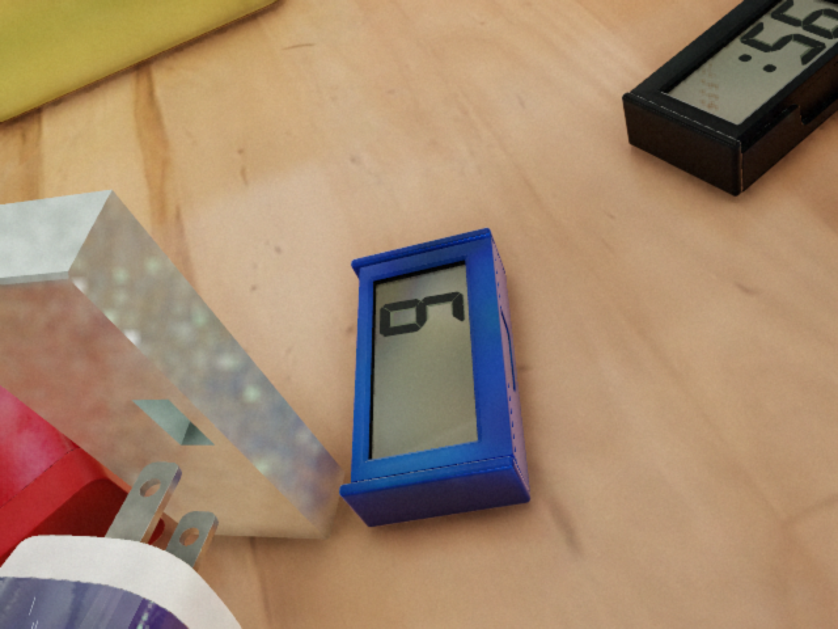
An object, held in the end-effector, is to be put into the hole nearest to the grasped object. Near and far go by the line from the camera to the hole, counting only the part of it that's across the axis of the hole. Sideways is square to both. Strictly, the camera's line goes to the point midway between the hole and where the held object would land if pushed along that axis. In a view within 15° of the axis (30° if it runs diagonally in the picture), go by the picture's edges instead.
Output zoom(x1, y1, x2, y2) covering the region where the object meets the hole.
zoom(20, 259, 390, 629)
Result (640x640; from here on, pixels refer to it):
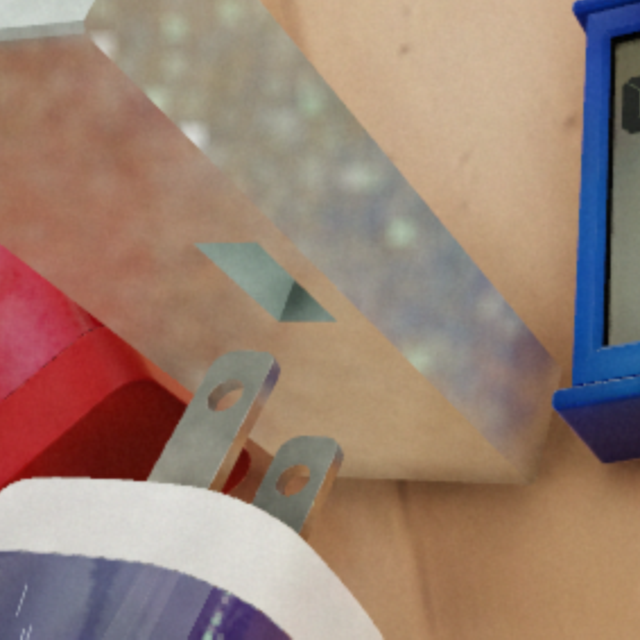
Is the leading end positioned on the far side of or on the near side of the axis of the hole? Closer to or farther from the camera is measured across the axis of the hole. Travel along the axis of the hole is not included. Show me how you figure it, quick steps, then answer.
Leading end at (286, 398), hole at (267, 283)
Gap along the axis ≈ 10.9 mm
Pushed straight in, it lands at (325, 290)
Its miss has a component of 11.3 px to the near side
Scale that way ≈ 4.45 px/mm
Offset = 11.3 / 4.45 = 2.5 mm
Final answer: near side
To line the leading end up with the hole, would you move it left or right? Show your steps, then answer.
Leading end at (286, 398), hole at (267, 283)
Gap along the axis ≈ 10.9 mm
Pushed straight in, it lands at (325, 290)
Its miss has a component of 56.1 px right
Scale that way ≈ 10.94 px/mm
Offset = 56.1 / 10.94 = 5.1 mm
Final answer: left
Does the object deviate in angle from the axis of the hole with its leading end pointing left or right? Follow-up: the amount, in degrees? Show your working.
Leading end at (286, 398)
20 mm back along its center line: (180, 610)
If it were straight, that would be at (204, 628)
The difference has a component of 29.1 px left
At about 12.87 px/mm, that's 29.1 / 12.87 = 2.3 mm
Its tail end leans asin(2.3 / 20) = 7° that way, so its leading end points right
Final answer: 7 degrees right
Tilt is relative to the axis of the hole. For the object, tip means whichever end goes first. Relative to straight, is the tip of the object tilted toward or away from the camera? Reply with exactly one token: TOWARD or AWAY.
AWAY
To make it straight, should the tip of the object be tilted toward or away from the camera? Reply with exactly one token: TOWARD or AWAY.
TOWARD
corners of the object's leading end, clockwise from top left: (220, 348), (279, 349), (349, 445), (293, 442)
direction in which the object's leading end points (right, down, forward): [0.22, -0.68, 0.70]
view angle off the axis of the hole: 66 degrees
